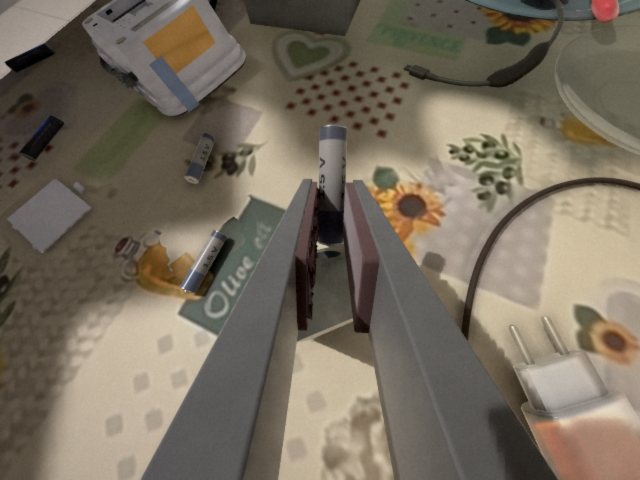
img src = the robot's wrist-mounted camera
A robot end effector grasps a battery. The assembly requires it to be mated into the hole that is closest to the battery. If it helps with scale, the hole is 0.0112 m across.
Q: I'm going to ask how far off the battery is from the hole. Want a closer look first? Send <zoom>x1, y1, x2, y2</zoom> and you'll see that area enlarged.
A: <zoom>240, 110, 400, 270</zoom>
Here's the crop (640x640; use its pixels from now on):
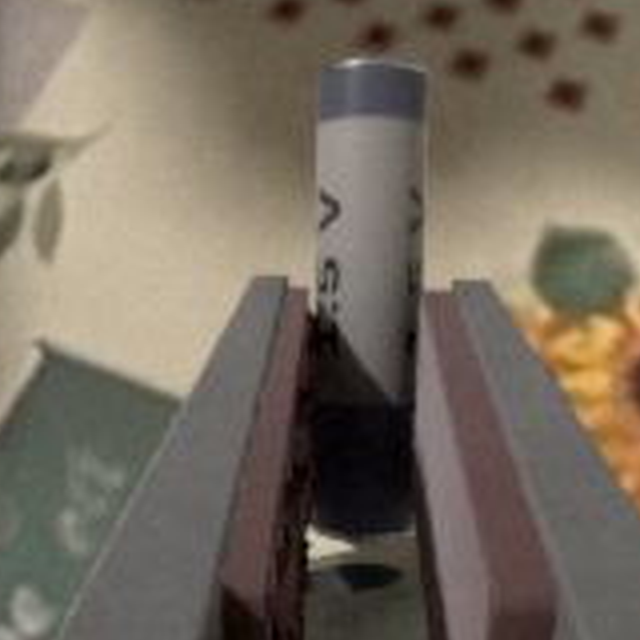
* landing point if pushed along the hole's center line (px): (365, 576)
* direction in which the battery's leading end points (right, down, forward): [-0.01, 0.98, 0.19]
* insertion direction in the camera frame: [0.08, 0.98, 0.20]
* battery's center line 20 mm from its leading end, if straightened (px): (348, 340)
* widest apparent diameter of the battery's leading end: 103 px
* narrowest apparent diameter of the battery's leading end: 22 px
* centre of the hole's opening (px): (345, 577)
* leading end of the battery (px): (363, 544)

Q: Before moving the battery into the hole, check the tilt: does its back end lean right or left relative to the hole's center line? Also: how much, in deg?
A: 5 degrees right

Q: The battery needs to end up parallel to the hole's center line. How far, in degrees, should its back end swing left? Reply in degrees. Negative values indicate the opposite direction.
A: 5
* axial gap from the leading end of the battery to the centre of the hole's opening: 3 mm
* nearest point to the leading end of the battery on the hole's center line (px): (343, 545)
